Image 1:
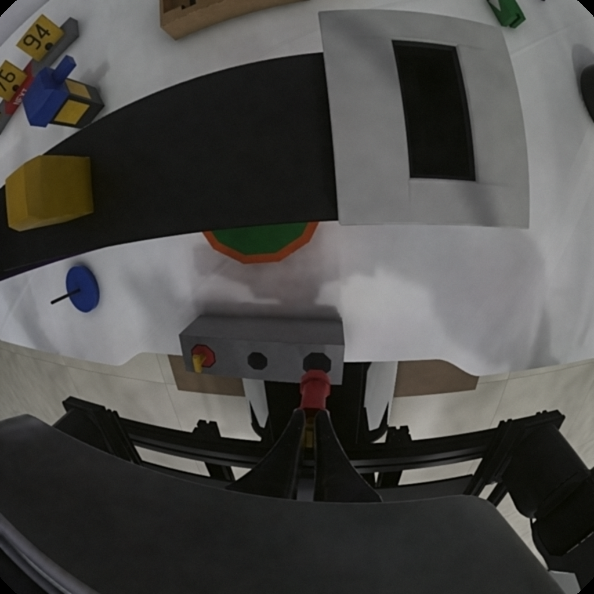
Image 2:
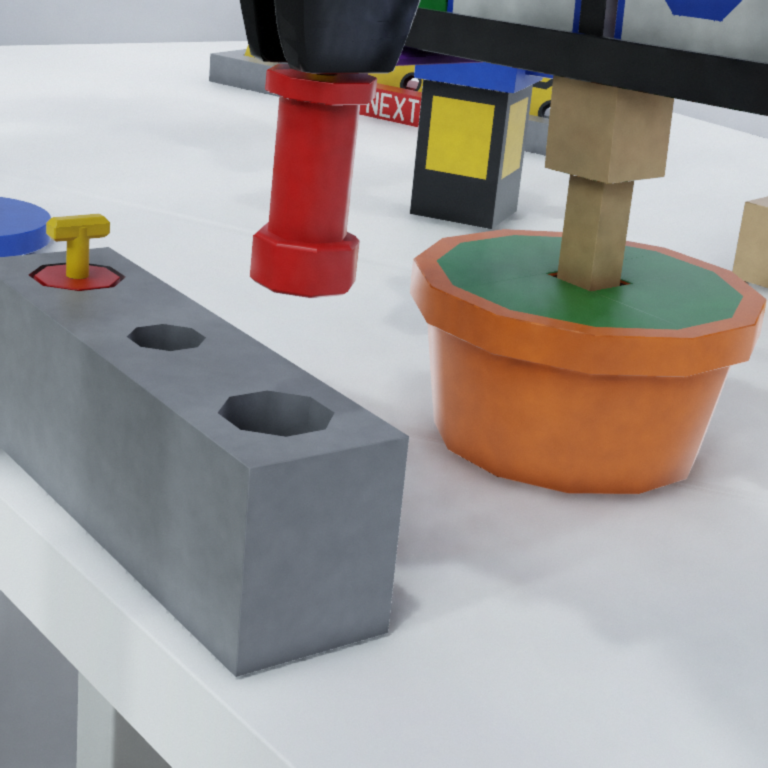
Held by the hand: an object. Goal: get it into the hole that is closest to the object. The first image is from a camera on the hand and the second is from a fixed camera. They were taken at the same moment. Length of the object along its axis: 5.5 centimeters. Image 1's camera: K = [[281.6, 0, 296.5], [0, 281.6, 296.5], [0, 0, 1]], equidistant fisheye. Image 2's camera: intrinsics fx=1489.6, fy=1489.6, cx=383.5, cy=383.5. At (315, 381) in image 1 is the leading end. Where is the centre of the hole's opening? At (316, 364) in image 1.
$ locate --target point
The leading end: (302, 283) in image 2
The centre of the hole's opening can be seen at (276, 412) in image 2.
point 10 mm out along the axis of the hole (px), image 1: (316, 372)
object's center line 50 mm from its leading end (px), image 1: (310, 433)
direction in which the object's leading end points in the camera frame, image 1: [0.12, -0.29, 0.95]
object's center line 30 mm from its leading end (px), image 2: (317, 127)
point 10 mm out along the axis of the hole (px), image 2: (279, 365)
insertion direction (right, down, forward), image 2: [-0.09, 0.93, 0.36]
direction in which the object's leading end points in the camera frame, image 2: [-0.11, 0.93, 0.34]
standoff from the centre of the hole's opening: 26.3 mm
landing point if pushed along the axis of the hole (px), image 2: (292, 410)
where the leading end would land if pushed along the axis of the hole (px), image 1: (317, 360)

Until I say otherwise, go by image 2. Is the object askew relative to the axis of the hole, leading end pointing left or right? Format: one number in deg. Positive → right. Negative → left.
-1

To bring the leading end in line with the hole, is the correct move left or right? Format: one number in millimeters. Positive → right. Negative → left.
-3.2

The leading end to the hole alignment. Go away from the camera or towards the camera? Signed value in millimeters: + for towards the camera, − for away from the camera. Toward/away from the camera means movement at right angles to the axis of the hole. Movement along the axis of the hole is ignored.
1.6

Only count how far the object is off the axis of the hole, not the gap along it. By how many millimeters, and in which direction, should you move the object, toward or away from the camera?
1.6 mm toward the camera

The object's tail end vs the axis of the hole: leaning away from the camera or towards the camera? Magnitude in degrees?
away, 1°
